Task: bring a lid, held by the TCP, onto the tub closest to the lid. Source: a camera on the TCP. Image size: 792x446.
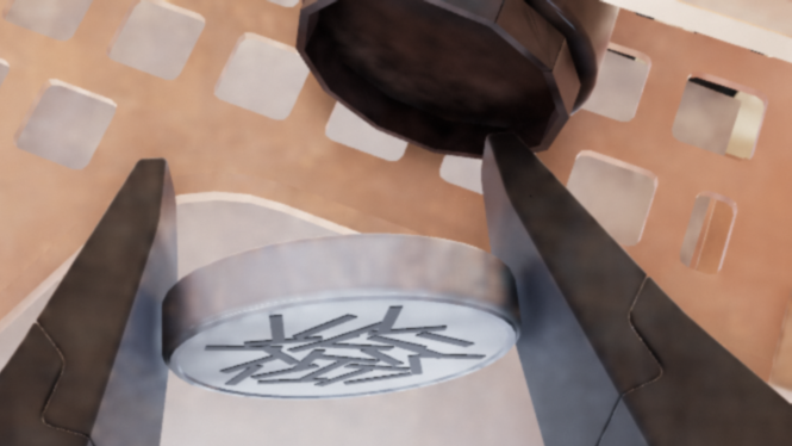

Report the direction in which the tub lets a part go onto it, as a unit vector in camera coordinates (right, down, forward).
[0.37, -0.87, 0.33]

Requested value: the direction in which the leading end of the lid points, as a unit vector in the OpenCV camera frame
[-0.07, -0.93, 0.36]

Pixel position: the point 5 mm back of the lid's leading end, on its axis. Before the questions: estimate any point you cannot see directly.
[341, 333]

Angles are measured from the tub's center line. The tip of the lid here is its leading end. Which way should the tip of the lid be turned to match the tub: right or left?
Right

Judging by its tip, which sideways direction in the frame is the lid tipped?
Left

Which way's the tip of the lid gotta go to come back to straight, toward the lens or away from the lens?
Toward

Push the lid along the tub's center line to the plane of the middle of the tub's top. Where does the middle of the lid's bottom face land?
[425, 90]

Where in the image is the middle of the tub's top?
[427, 82]

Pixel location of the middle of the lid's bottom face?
[338, 298]

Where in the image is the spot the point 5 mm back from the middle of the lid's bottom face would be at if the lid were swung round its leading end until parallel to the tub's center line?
[325, 331]

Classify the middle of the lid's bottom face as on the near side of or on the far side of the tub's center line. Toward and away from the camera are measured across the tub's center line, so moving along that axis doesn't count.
Far side

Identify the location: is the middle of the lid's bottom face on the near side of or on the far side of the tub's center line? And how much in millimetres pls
2.5 mm to the far side

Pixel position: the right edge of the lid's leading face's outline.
[507, 294]

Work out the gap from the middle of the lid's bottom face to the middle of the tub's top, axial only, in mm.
35.0
